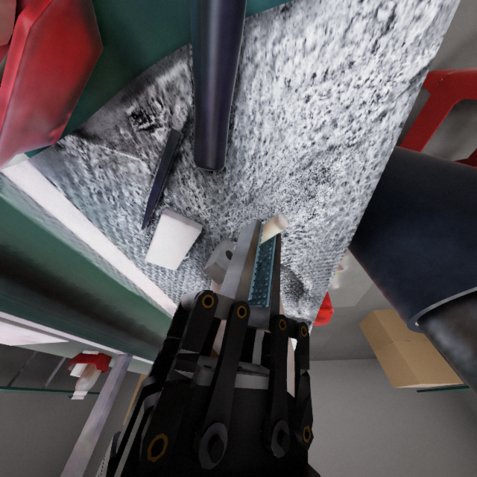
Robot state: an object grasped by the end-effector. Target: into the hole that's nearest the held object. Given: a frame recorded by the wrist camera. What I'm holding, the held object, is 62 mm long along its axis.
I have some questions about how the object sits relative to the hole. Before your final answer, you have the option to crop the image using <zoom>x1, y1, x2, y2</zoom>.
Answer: <zoom>200, 210, 300, 310</zoom>
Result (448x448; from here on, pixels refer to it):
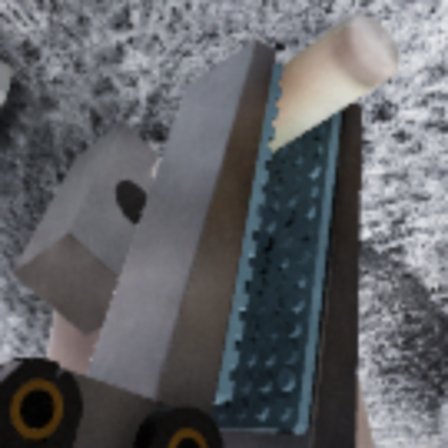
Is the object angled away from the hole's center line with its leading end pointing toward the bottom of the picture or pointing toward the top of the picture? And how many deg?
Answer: 0.1° down
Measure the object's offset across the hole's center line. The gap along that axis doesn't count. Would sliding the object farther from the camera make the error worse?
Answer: No
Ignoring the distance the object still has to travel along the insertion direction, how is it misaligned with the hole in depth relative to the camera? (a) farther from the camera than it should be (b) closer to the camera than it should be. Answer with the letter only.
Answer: b
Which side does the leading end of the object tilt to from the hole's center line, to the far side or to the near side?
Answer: far side
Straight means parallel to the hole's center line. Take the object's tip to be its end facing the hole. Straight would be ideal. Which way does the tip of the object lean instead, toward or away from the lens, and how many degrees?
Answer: Away from the lens, 16.1°
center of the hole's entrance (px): (135, 203)
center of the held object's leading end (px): (171, 183)
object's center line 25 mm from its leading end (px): (239, 136)
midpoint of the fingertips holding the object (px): (269, 111)
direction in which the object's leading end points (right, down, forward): [-0.56, 0.44, 0.70]
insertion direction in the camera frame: [-0.71, 0.52, 0.47]
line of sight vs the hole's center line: 55.4°
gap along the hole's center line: 19.3 mm
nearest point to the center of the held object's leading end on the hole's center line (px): (188, 166)
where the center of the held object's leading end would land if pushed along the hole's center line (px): (116, 221)
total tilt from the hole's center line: 16.1°
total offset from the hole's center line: 11.2 mm
